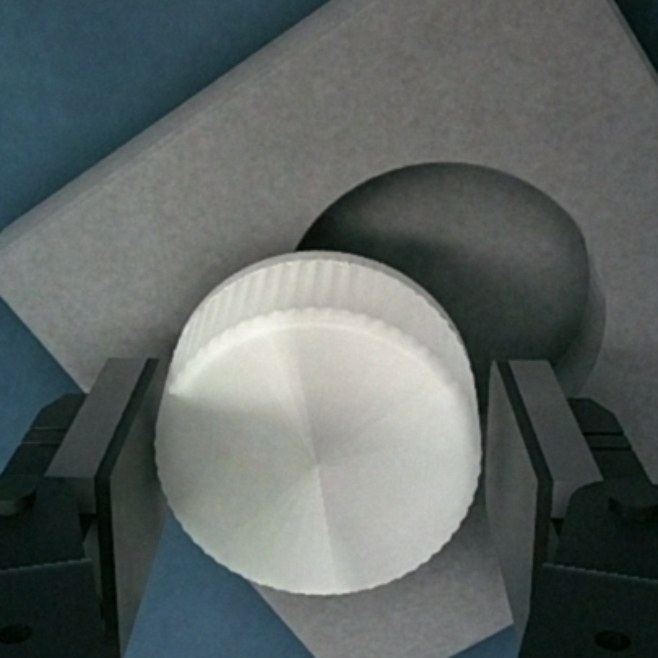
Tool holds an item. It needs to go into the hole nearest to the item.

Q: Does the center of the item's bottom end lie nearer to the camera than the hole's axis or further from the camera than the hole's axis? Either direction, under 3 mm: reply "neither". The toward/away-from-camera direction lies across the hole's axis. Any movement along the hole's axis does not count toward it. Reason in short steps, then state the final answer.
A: Leading end at (322, 392), hole at (442, 320)
Gap along the axis ≈ 3.1 mm
Pushed straight in, it lands at (322, 381)
Its miss has a component of 51.9 px further from the camera
Scale that way ≈ 6.61 px/mm
Offset = 51.9 / 6.61 = 7.9 mm
Answer: further
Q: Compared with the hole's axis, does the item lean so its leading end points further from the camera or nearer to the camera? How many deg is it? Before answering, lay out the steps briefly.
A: Leading end at (322, 392)
10 mm back along its center line: (320, 428)
If it were straight, that would be at (321, 429)
The difference has a component of 0.8 px nearer to the camera
At about 6.85 px/mm, that's 0.8 / 6.85 = 0.1 mm
Its back end leans asin(0.1 / 10) = 1° that way, so its leading end points further from the camera
Answer: further, 1°
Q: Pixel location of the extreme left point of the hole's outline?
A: (277, 332)
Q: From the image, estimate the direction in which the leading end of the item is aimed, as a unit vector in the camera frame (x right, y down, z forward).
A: [0.02, -0.40, 0.92]
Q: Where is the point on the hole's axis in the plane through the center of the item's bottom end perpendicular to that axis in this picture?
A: (443, 330)
